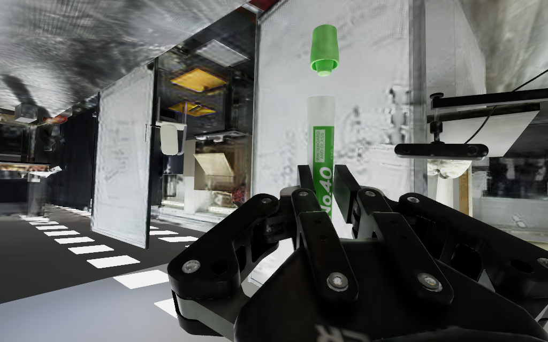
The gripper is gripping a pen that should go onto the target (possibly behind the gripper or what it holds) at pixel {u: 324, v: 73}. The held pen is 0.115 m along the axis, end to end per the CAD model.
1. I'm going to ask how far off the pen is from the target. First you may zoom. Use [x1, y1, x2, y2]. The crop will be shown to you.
[260, 60, 360, 160]
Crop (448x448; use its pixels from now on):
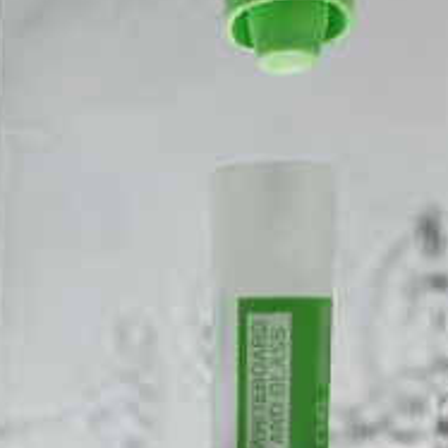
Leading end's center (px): [273, 170]
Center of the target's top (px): [287, 63]
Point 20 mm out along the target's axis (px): [286, 199]
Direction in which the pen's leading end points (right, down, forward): [-0.01, -0.99, -0.13]
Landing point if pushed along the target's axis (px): [274, 63]
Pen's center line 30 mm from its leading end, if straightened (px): [271, 377]
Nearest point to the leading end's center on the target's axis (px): [286, 170]
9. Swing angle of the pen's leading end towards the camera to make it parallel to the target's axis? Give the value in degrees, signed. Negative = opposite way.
-11
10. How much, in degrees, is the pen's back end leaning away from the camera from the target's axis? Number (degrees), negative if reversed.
11
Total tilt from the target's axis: 11°
